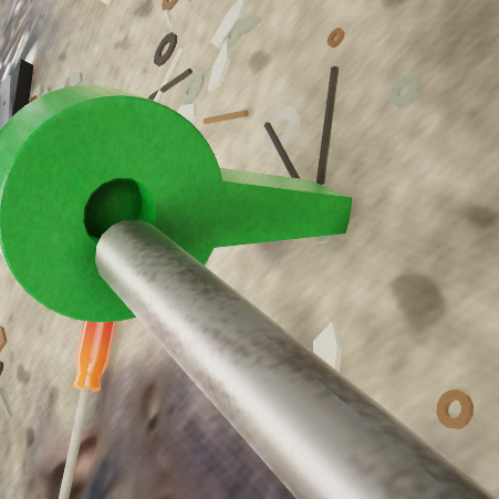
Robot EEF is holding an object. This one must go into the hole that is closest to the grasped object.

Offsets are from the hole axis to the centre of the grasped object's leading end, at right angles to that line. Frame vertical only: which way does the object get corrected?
Toward the top
